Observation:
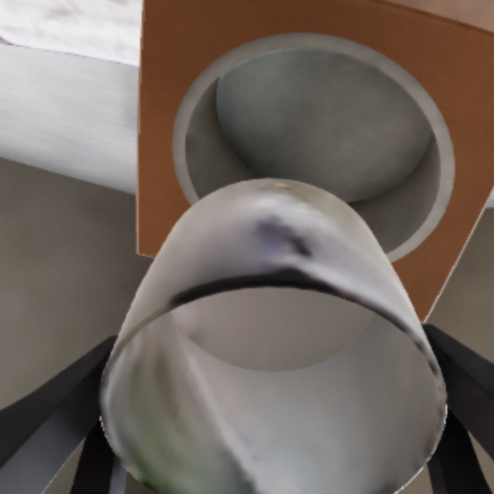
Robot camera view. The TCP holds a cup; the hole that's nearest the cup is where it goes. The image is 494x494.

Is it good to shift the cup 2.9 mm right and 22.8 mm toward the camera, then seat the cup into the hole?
No. Tilt the cup's rear end 8° left and 16° away from the camera, pivoting on its leading end. Then make that move, and slide it straight in.
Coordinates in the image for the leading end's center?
(272, 282)
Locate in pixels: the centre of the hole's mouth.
(311, 171)
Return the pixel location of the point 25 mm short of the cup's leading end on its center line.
(273, 341)
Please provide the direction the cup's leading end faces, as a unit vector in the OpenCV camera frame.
[-0.03, -0.45, 0.89]
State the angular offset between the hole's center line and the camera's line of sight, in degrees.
34°
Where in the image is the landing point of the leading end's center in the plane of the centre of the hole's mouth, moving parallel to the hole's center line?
(285, 233)
